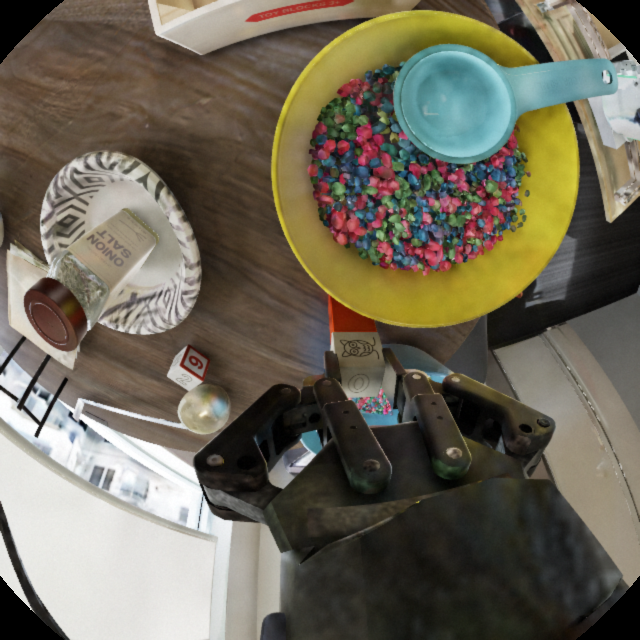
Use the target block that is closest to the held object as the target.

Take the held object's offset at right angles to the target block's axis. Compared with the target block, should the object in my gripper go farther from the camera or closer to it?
It should go farther from the camera.

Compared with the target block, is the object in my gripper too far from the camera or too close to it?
It's too close to the camera.

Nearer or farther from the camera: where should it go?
farther
